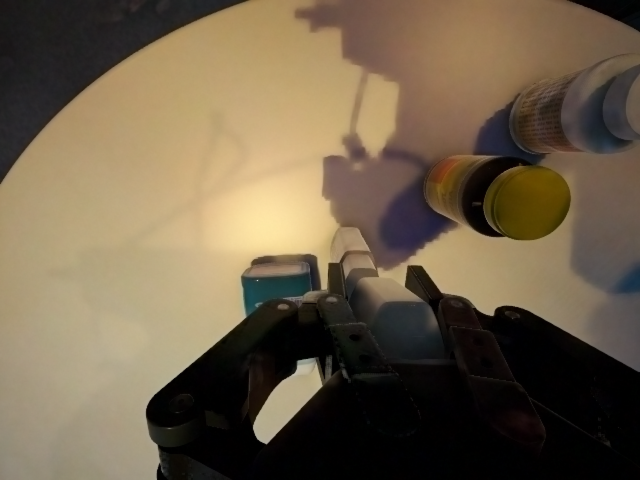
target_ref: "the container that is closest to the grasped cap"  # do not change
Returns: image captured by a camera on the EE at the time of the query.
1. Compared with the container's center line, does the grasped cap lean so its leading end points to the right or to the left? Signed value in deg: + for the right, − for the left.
-6
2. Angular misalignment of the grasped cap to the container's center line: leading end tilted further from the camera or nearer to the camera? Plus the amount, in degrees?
Further, 10°
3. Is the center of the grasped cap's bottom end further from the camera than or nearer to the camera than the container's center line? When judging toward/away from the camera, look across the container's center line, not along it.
Nearer
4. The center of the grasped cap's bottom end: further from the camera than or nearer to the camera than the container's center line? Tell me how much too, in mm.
Nearer, 4.8 mm
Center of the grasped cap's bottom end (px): (375, 325)
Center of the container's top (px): (361, 300)
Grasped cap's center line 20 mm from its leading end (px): (386, 341)
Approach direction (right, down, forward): [0.00, -0.26, 0.97]
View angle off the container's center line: 27°
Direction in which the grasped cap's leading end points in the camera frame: [-0.05, -0.07, 1.00]
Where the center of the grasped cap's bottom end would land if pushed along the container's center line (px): (364, 291)
